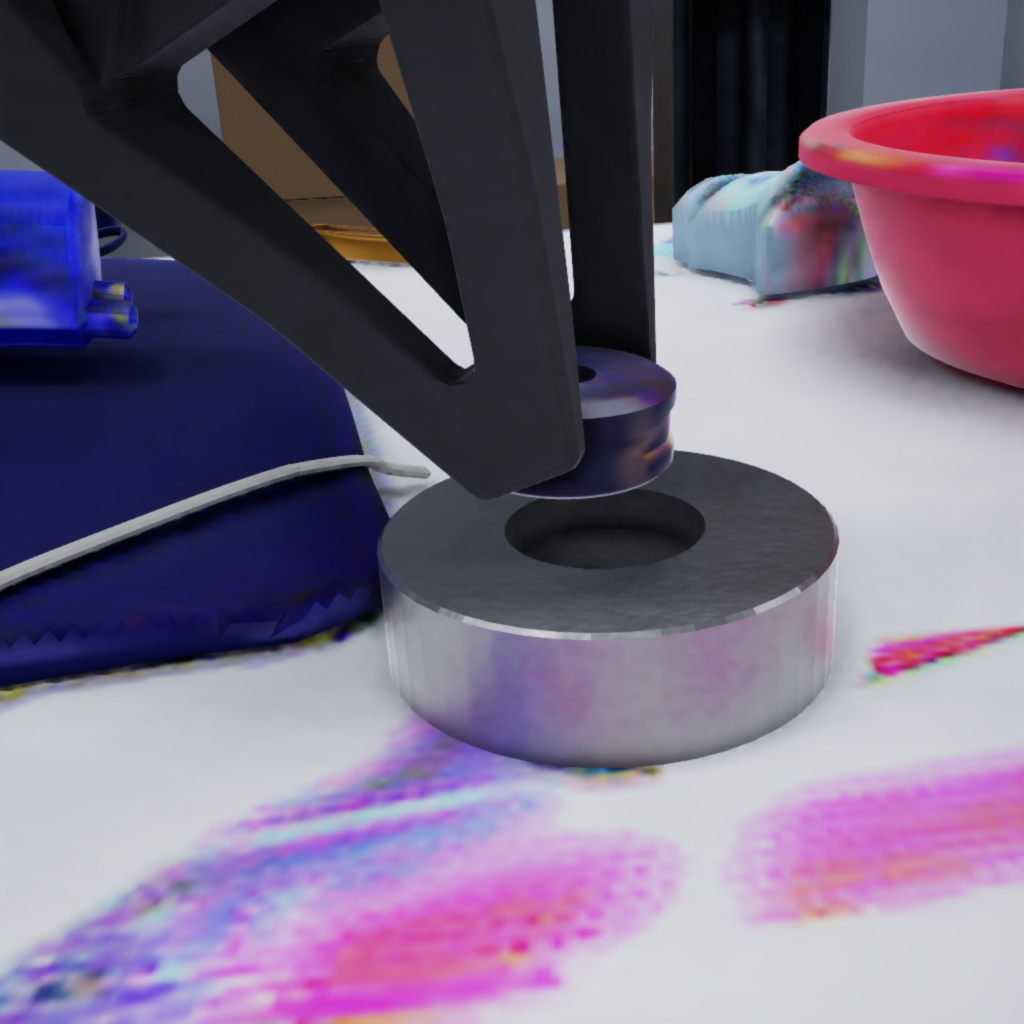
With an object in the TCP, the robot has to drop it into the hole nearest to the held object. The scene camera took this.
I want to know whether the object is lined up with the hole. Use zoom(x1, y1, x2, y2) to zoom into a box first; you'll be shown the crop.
zoom(320, 180, 880, 740)
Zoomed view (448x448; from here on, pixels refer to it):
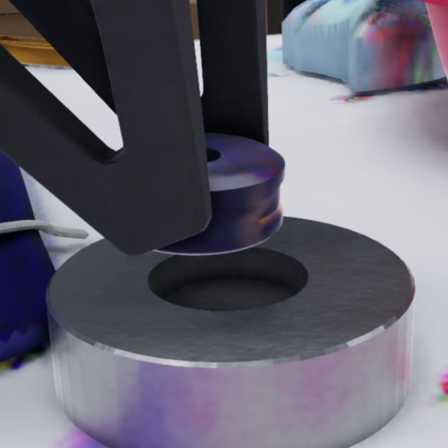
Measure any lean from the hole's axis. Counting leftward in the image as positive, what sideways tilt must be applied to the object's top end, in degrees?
2.5°
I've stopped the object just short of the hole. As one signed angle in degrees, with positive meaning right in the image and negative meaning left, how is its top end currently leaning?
2.5°
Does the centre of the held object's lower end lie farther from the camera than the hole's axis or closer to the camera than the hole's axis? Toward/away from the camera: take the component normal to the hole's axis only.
closer
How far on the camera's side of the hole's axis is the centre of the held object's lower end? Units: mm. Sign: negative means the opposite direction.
11.9
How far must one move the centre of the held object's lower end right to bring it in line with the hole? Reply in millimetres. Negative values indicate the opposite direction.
5.0
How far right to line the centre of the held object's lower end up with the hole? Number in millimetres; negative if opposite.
5.0
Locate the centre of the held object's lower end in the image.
(195, 223)
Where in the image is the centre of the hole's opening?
(227, 276)
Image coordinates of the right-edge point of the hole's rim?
(308, 273)
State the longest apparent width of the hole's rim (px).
161 px
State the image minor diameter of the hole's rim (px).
65 px
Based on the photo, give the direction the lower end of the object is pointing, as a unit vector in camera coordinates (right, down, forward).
[0.01, 0.91, 0.41]
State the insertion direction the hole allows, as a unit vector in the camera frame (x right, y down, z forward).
[0.06, 0.92, 0.39]
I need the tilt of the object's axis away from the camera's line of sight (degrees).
68.3°
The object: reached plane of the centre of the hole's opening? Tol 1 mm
no
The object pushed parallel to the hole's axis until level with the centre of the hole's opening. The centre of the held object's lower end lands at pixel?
(198, 306)
